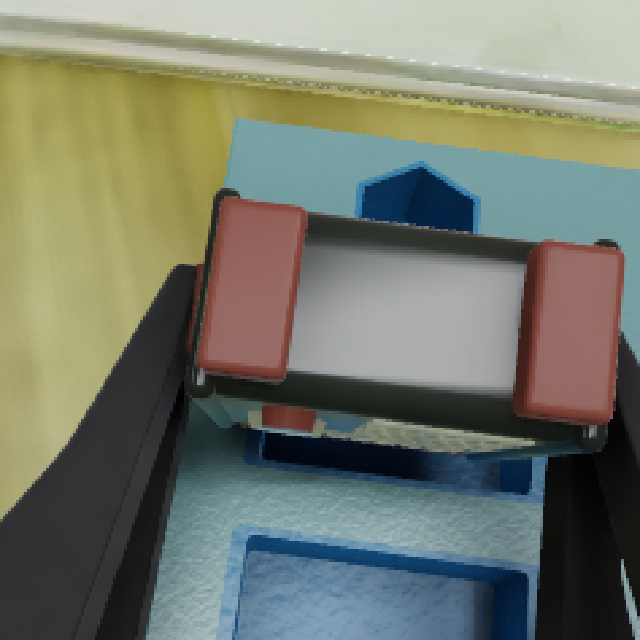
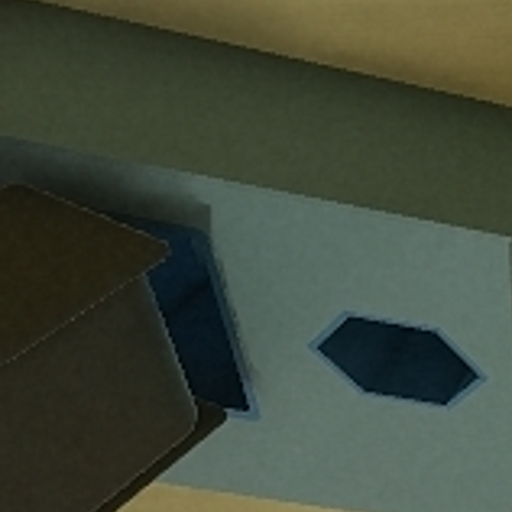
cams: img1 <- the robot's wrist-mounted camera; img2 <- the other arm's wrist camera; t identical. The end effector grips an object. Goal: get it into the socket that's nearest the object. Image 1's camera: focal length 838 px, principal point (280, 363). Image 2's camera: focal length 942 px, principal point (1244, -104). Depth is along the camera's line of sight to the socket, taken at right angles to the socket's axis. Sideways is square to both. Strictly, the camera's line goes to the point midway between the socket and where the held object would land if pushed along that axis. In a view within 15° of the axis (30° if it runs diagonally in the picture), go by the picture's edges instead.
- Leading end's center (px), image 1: (356, 377)
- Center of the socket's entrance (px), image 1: (400, 408)
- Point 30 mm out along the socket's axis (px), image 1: (432, 352)
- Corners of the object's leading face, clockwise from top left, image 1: (237, 294), (491, 329), (478, 461), (217, 425)
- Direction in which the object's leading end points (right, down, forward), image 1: [-0.01, 0.14, 0.99]
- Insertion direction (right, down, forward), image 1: [-0.03, 0.34, 0.94]
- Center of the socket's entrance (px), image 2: (138, 316)
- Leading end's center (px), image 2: (141, 301)
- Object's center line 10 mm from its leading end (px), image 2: (62, 354)
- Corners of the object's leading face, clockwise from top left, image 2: (27, 173), (179, 236), (238, 411), (108, 357)
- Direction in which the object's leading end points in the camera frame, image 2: [0.19, -0.45, 0.88]
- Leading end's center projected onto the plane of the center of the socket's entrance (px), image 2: (155, 288)
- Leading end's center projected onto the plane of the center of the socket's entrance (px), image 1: (354, 381)
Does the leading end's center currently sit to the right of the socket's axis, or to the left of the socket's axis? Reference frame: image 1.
Left
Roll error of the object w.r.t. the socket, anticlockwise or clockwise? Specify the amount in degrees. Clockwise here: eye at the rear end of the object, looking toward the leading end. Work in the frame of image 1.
0.0°
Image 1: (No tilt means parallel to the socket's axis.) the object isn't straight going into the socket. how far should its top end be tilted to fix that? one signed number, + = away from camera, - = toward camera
+11.1°
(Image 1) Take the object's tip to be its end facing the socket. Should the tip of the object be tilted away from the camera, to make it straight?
No
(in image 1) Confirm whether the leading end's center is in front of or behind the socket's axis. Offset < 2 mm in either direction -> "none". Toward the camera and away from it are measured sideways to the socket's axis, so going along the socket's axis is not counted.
none
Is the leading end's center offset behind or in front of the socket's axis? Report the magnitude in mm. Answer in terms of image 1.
1.2 mm behind
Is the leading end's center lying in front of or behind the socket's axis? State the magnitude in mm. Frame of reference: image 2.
9.8 mm in front
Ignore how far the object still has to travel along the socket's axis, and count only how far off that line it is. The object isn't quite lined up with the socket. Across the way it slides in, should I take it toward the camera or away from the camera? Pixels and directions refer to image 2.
away
